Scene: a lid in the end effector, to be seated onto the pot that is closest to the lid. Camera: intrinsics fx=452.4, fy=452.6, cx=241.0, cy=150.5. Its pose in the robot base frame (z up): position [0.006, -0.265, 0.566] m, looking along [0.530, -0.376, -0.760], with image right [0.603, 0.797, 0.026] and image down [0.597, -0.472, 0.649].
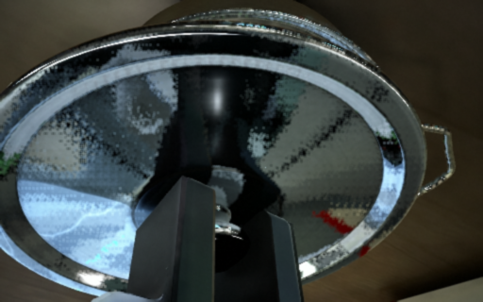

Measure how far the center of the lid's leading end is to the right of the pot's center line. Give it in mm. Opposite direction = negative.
-8.4

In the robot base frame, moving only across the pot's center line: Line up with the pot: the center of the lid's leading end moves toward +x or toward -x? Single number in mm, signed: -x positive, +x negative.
-18.2

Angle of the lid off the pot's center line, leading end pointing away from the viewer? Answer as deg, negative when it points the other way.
-8

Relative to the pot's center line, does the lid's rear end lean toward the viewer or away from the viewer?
away

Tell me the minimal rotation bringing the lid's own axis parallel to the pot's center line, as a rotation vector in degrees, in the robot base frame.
[-1, -9, 0]

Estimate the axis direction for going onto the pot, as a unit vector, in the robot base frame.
[0.00, 0.00, -1.00]

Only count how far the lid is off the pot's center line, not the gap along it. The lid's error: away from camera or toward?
Toward the camera.

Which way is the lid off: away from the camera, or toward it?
toward

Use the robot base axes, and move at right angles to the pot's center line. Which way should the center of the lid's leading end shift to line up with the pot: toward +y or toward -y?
-y

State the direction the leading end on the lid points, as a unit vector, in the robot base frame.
[-0.15, 0.02, -0.99]

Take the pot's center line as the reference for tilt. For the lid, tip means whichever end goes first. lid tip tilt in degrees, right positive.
-4

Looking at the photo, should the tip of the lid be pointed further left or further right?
It should be pointed further right.
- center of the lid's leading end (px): [207, 205]
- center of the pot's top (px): [239, 164]
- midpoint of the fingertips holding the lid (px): [212, 226]
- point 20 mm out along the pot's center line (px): [241, 213]
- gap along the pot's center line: 32.3 mm
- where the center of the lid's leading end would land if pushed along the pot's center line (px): [211, 121]
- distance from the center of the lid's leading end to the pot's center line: 18.5 mm
